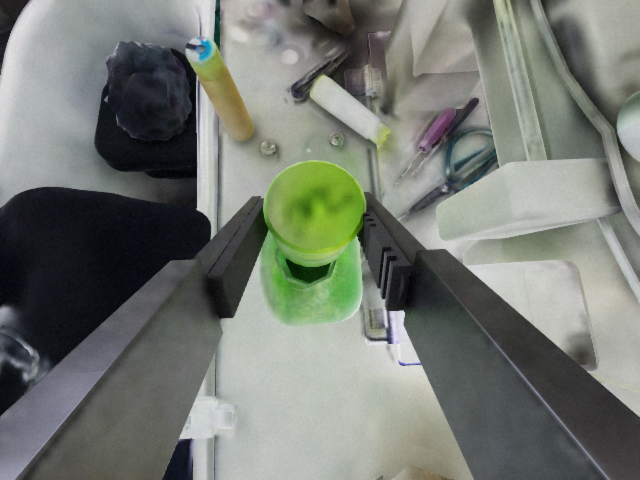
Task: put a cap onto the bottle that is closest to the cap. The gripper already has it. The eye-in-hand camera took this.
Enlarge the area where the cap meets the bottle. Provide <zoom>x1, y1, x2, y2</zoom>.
<zoom>220, 120, 430, 330</zoom>
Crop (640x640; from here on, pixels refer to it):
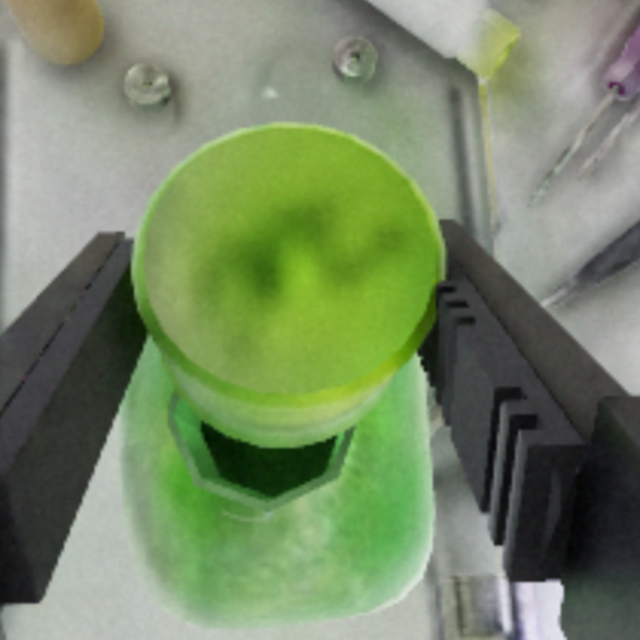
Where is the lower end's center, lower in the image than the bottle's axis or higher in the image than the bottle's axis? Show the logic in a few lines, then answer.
Lower end at (281, 326), bottle at (263, 410)
Gap along the axis ≈ 4.6 mm
Pushed straight on, it lands at (282, 332)
Its miss has a component of 77.6 px toward the top of the picture
Scale that way ≈ 6.32 px/mm
Offset = 77.6 / 6.32 = 12.3 mm
So: Higher
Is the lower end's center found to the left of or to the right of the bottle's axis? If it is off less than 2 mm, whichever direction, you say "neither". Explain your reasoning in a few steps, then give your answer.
Lower end at (281, 326), bottle at (263, 410)
Gap along the axis ≈ 4.6 mm
Pushed straight on, it lands at (282, 332)
Its miss has a component of 17.7 px to the right
Scale that way ≈ 6.39 px/mm
Offset = 17.7 / 6.39 = 2.8 mm
So: Right
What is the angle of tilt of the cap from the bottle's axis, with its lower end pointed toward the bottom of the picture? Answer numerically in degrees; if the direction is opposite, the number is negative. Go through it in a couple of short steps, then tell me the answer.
Lower end at (281, 326)
30 mm back along its center line: (273, 250)
If it were straight, that would be at (276, 269)
The difference has a component of 19.3 px toward the top of the picture
At about 8.78 px/mm, that's 19.3 / 8.78 = 2.2 mm
Its rear end leans asin(2.2 / 30) = 4° that way, so its lower end points toward the bottom of the picture
So: 4
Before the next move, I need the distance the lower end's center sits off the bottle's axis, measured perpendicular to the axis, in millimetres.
12.6
